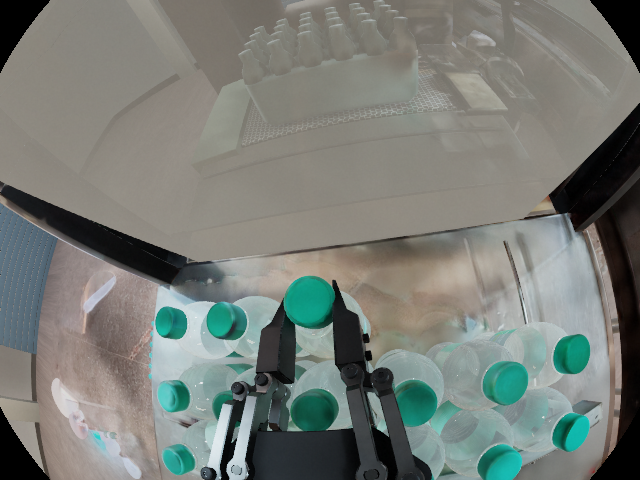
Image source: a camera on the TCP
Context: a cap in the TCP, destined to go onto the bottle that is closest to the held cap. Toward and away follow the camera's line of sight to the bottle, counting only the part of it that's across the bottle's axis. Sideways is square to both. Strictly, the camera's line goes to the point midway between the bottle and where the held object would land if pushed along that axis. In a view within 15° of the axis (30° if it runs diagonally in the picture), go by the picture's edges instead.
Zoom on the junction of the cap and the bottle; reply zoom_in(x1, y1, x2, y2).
zoom_in(260, 260, 370, 370)
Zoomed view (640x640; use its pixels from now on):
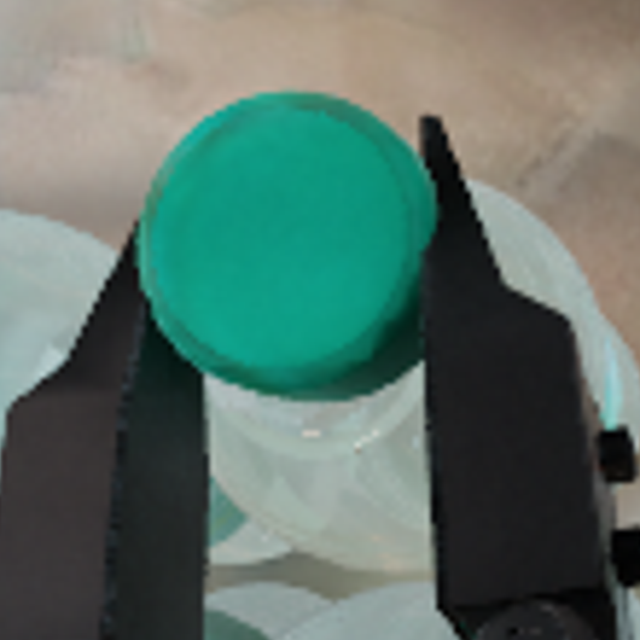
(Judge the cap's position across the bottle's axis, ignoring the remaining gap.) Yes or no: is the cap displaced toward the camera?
Yes
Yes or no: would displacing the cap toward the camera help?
No
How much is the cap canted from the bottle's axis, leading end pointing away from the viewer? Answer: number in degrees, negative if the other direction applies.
0
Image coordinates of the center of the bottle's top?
[278, 321]
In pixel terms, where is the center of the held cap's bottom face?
[323, 262]
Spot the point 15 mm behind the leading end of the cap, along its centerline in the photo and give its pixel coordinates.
[284, 240]
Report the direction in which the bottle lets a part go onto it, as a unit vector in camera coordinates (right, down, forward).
[0.24, 0.40, 0.88]
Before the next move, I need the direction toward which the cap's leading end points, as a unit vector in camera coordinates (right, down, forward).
[0.24, 0.39, 0.89]
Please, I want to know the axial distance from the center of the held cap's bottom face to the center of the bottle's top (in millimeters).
16 mm
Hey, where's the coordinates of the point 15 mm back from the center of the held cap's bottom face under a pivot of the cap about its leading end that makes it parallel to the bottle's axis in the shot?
[284, 237]
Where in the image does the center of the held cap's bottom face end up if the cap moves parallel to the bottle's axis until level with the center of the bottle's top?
[357, 283]
